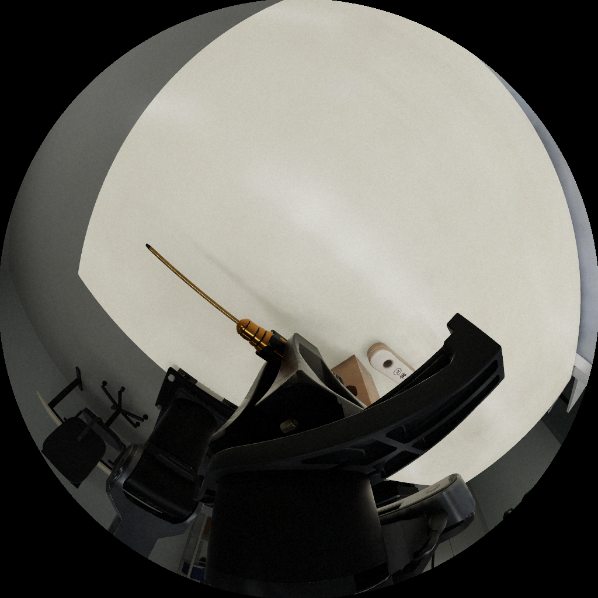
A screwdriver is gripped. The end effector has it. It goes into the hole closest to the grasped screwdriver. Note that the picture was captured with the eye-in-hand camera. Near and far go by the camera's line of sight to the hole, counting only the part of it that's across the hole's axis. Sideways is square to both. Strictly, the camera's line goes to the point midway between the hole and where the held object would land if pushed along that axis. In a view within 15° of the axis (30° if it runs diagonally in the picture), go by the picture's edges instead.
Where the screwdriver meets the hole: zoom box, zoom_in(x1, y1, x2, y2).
zoom_in(240, 300, 400, 460)
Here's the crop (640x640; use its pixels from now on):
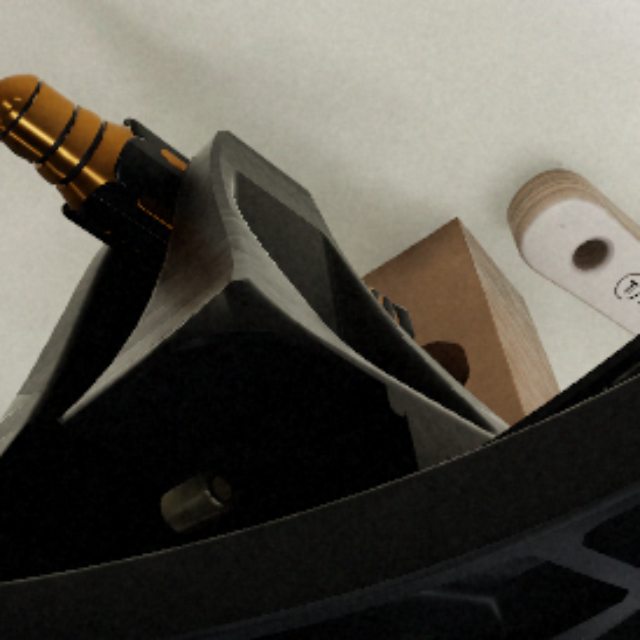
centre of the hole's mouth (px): (423, 383)
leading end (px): (378, 352)
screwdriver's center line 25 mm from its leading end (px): (283, 292)
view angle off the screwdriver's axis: 52°
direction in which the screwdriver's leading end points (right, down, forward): [0.74, 0.62, 0.26]
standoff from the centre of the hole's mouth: 28.6 mm
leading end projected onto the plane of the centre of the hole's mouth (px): (453, 425)
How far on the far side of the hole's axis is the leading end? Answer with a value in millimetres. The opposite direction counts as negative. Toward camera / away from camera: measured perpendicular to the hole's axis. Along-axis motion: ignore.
-16.8
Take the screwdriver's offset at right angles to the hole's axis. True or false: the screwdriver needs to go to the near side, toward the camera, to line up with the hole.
False
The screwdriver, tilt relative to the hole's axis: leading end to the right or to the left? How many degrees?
10° right
